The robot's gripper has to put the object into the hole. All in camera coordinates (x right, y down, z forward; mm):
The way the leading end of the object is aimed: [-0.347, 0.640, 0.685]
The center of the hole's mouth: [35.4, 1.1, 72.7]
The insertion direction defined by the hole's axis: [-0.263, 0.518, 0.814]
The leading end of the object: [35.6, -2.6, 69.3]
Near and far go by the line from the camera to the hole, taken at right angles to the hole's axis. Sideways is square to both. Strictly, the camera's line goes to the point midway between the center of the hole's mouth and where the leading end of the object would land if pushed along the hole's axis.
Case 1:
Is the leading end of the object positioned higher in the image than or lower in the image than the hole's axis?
higher

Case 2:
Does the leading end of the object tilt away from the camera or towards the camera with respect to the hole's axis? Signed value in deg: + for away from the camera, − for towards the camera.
-10

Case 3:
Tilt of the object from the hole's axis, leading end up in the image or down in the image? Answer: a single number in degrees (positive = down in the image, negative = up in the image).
5
